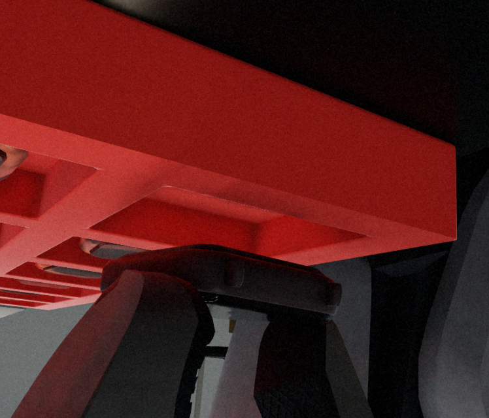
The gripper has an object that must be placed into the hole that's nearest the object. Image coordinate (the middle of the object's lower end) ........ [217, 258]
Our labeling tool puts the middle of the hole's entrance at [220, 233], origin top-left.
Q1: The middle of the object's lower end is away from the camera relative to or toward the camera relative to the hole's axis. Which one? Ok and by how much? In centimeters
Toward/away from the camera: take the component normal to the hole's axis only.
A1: 2.20 cm toward
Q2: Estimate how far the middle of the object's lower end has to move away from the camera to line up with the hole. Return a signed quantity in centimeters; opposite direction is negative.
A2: 2.20
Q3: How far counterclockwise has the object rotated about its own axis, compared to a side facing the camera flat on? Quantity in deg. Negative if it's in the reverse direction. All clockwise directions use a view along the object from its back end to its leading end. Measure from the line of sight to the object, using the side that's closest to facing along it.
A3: -32
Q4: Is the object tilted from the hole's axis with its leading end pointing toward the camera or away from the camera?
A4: Toward
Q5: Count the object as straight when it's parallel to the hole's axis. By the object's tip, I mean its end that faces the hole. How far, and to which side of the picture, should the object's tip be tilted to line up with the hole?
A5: 2° to the left
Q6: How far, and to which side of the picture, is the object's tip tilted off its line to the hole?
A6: 2° to the right
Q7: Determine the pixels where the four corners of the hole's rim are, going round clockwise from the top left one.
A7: [80, 228], [167, 186], [376, 238], [252, 261]
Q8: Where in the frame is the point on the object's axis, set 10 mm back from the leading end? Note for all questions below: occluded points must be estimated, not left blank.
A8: [210, 308]
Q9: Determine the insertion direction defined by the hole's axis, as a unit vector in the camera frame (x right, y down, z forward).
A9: [0.08, -0.96, 0.26]
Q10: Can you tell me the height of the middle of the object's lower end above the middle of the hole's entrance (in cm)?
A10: 1.02
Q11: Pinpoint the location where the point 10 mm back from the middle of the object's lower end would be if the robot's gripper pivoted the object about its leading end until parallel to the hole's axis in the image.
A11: [212, 308]
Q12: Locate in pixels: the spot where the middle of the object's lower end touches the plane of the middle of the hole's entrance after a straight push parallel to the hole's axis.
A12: [222, 210]
